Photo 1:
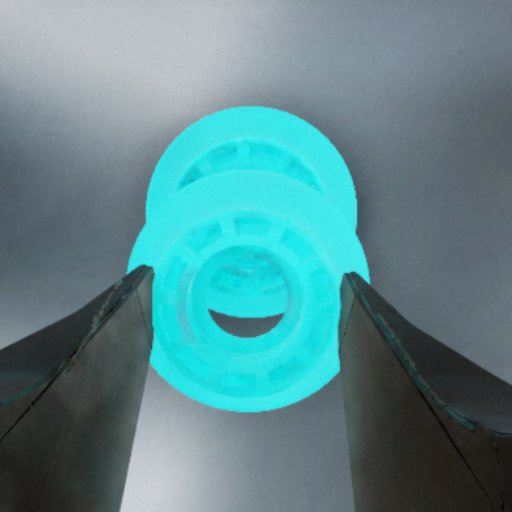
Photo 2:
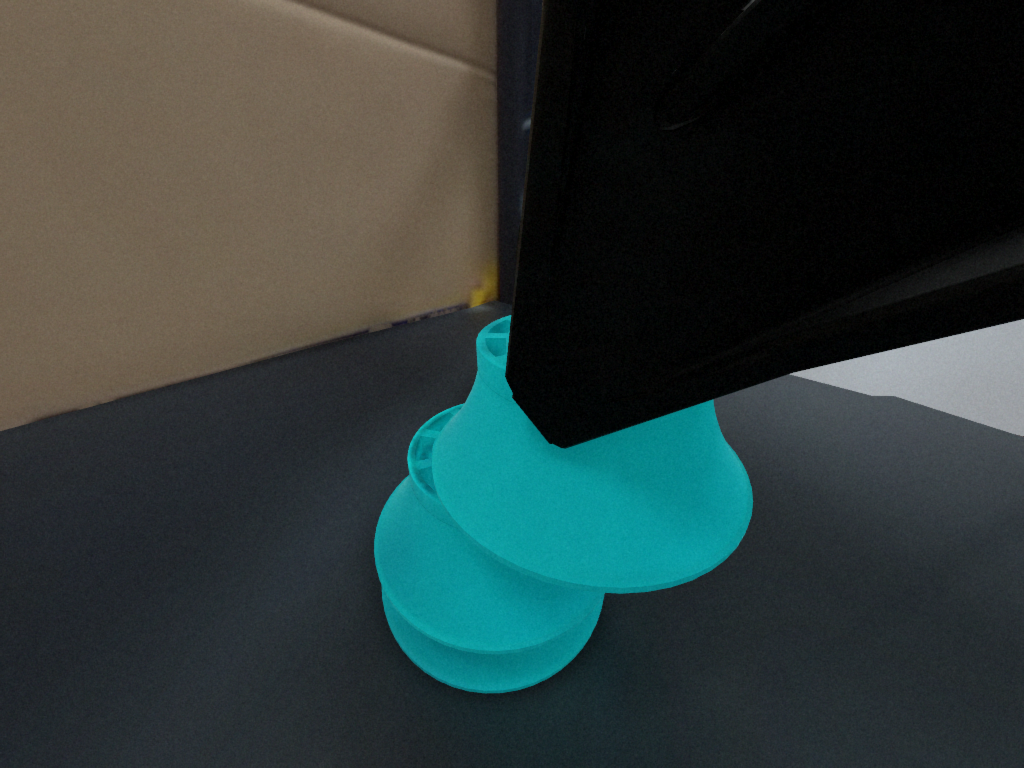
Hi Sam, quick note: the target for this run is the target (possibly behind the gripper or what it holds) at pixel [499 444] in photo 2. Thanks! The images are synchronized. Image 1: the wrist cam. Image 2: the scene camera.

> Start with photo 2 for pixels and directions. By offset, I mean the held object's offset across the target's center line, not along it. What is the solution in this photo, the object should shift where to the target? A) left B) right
A
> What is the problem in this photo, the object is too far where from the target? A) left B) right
B
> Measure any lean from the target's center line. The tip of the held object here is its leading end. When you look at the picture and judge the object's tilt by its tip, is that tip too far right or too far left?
The tip is too far right.
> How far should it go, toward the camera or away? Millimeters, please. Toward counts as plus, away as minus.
-3.4 mm
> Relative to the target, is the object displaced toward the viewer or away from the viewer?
Toward the viewer
